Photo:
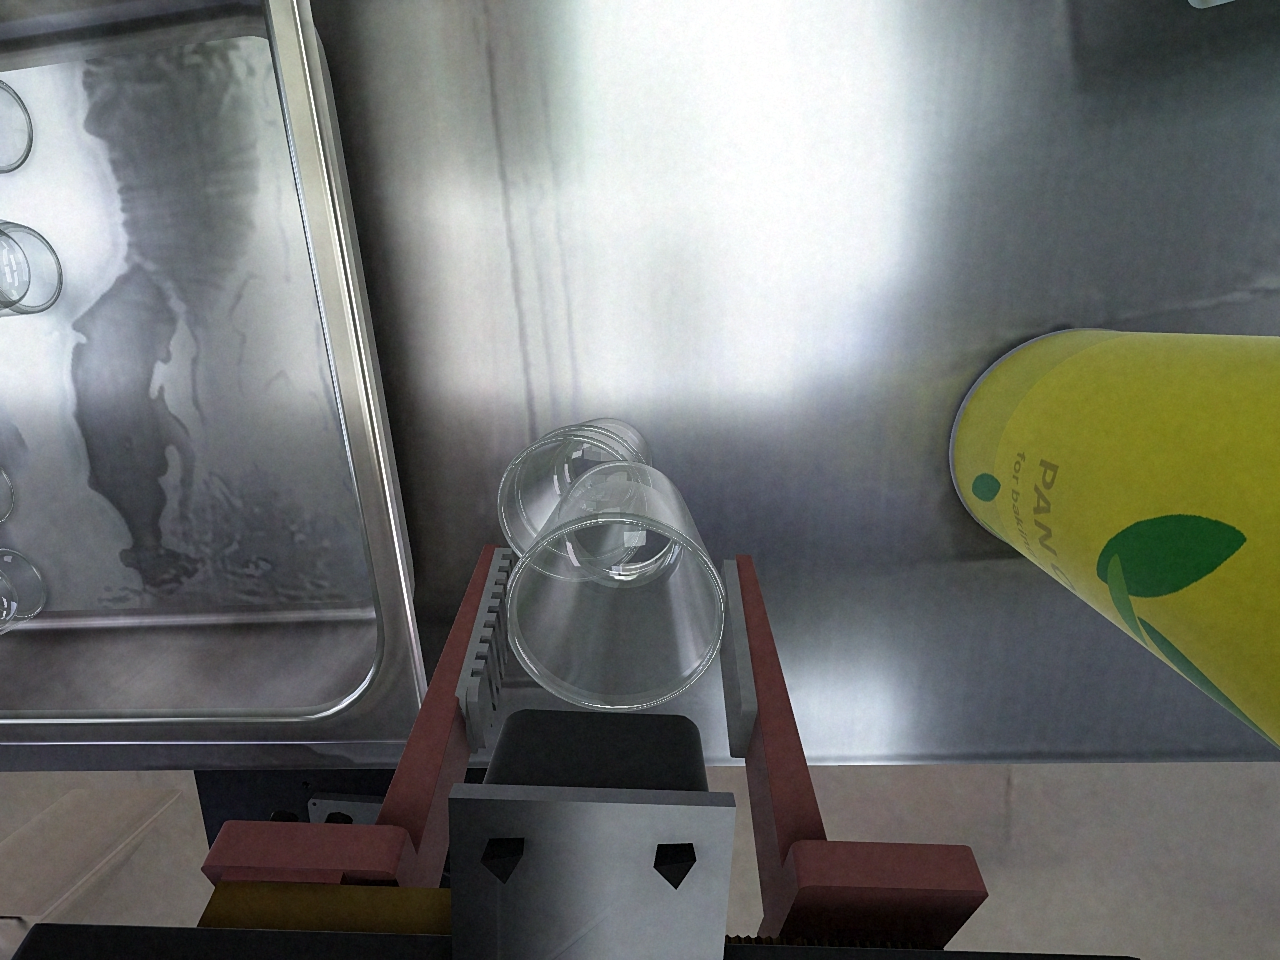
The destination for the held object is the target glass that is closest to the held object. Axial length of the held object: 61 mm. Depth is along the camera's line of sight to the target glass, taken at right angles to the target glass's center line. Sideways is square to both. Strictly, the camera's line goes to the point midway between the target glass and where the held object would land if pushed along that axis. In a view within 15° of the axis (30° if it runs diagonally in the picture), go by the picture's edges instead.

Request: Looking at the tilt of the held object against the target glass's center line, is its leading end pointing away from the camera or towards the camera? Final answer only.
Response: towards
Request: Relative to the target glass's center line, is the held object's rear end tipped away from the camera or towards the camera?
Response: away
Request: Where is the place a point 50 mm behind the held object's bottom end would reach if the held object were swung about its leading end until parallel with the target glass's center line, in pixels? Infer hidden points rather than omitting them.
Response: (596, 579)
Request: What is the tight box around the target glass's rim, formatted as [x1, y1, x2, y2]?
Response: [502, 441, 641, 577]
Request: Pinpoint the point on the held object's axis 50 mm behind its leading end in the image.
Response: (616, 598)
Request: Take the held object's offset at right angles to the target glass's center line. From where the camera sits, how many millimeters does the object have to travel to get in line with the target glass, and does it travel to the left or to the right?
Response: 15.9 mm, to the left
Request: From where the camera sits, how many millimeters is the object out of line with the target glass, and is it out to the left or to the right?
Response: 15.9 mm, to the right
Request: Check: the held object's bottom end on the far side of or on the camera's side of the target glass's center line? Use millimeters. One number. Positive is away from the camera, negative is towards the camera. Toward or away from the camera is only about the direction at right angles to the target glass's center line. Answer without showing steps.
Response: -10.8
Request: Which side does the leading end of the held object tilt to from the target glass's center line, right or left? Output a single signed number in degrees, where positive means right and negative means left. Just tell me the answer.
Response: -8
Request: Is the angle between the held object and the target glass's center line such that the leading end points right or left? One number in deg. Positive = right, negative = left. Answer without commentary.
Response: -8
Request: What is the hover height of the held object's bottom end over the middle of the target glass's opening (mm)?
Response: 11.2 mm
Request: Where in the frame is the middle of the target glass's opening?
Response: (571, 510)
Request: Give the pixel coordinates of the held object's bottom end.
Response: (623, 518)
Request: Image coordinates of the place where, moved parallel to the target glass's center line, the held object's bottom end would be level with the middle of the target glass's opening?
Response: (627, 508)
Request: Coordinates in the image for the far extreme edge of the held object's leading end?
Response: (593, 567)
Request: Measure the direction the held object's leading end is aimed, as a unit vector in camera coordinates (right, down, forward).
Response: [0.01, -0.34, 0.94]
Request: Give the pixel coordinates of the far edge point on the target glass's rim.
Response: (538, 567)
